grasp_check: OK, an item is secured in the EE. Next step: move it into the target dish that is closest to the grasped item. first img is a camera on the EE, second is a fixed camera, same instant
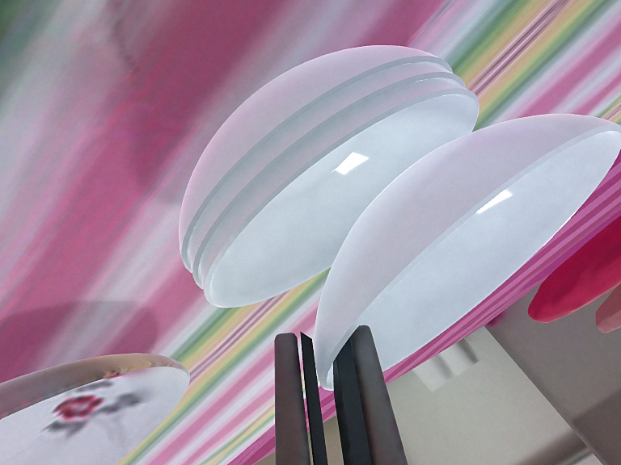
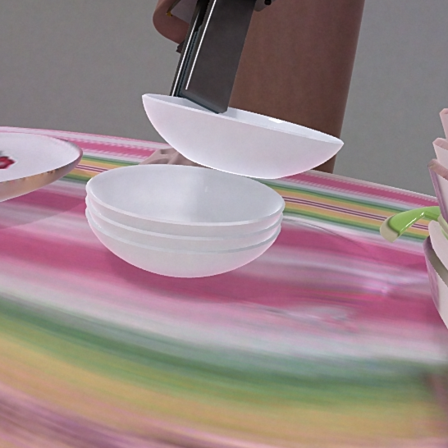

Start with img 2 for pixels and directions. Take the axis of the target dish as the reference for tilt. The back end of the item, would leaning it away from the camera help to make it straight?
No
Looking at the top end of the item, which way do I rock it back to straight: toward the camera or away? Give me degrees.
Toward the camera, 2°
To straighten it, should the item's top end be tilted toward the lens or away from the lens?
Toward the lens, 2 degrees.
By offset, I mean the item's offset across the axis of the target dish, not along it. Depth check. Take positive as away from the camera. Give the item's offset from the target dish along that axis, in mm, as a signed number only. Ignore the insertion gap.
+1.6
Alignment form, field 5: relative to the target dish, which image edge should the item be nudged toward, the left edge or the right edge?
Left edge
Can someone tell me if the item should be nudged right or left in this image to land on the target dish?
It should be nudged left.
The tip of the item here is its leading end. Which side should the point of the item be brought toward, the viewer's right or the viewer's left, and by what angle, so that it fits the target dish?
The viewer's right, 5°
